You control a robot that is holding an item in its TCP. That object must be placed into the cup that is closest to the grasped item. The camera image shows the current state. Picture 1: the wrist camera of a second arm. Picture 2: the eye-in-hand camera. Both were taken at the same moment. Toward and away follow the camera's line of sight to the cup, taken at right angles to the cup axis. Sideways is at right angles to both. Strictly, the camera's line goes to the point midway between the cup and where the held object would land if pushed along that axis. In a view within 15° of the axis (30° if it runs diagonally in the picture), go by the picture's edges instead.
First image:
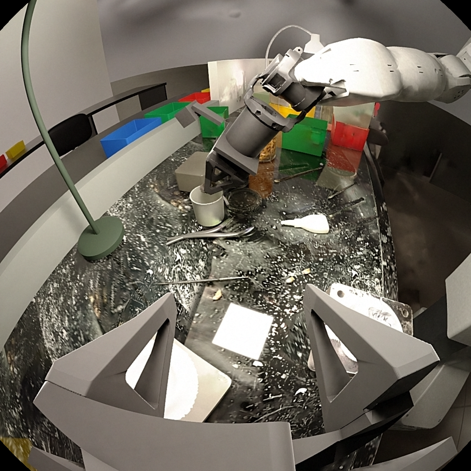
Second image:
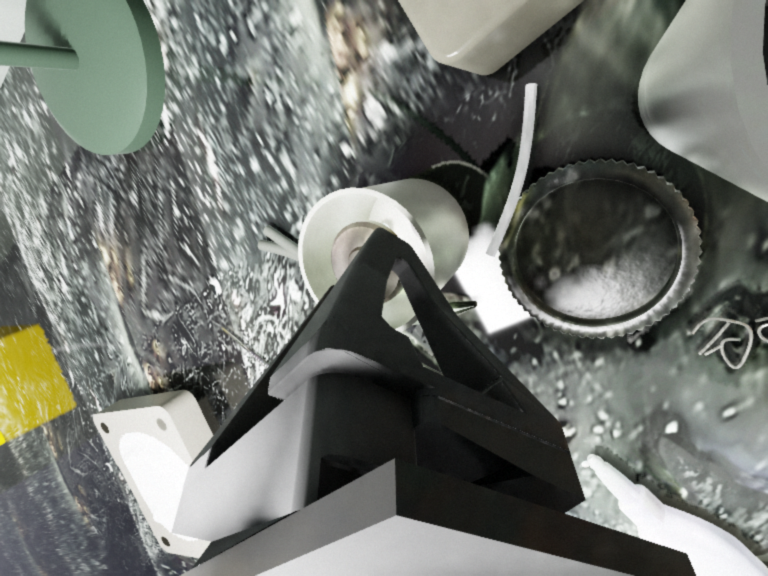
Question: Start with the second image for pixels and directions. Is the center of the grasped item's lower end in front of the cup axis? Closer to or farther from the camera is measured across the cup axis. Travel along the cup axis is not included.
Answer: Yes
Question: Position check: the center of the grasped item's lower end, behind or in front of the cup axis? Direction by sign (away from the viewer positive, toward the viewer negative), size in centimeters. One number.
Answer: -0.9
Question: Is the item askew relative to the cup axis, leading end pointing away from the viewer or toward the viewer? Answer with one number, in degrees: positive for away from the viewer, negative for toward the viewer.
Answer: -1
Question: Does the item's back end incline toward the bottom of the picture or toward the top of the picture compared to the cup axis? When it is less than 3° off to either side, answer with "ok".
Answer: ok
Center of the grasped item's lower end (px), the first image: (208, 188)
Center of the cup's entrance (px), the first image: (206, 193)
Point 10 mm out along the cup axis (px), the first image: (205, 189)
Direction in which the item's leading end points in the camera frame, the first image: [0.07, 0.67, 0.74]
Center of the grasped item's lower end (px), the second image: (372, 261)
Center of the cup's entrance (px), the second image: (361, 266)
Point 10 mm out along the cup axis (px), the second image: (348, 274)
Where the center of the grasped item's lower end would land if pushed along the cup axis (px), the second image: (378, 257)
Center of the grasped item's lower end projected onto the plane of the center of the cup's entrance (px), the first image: (209, 190)
